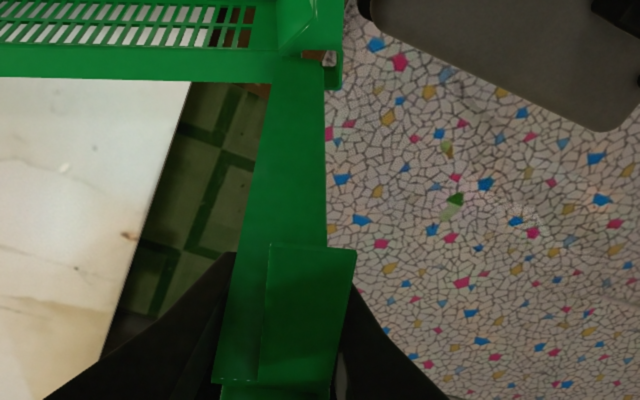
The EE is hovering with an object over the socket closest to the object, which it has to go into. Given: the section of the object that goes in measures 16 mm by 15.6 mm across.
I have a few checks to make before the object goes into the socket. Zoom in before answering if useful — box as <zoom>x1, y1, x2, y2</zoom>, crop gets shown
<zoom>220, 0, 360, 140</zoom>
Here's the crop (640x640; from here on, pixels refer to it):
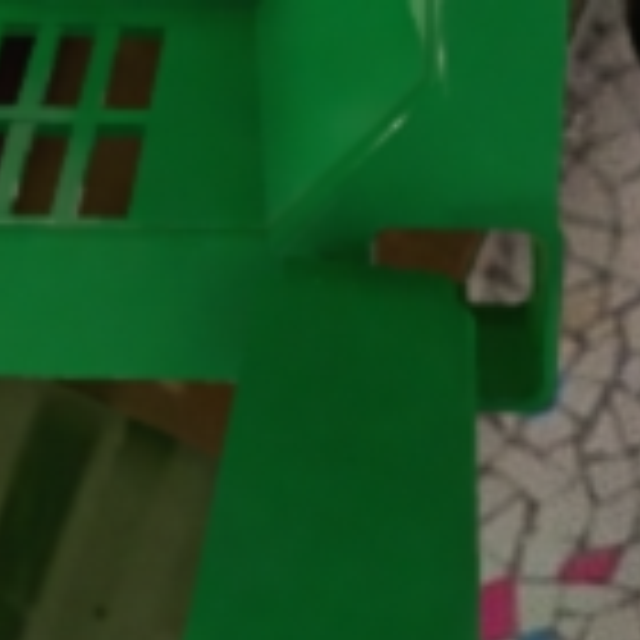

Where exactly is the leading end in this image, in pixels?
[362, 346]

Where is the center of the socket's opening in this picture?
[457, 315]

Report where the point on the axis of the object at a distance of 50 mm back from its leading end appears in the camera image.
[341, 583]

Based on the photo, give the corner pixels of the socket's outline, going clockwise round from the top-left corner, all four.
[371, 227], [549, 231], [540, 400], [369, 396]

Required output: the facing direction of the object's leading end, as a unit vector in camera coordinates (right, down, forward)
[0.00, -0.55, 0.83]

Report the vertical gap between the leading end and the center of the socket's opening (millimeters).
2.4 mm

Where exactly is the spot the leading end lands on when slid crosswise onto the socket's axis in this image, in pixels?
[458, 325]

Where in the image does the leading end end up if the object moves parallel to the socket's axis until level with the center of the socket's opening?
[363, 337]

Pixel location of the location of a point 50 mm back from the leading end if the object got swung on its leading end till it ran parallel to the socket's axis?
[347, 590]

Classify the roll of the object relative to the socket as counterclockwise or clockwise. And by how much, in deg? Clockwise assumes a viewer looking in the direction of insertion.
Clockwise, 5°

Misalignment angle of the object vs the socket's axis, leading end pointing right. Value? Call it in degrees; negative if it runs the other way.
1

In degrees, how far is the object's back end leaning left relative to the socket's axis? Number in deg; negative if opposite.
1

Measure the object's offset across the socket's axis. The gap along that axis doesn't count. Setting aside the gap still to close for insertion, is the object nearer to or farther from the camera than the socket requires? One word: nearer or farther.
farther

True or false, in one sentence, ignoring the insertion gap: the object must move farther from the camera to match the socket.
False, it must not move farther from the camera.
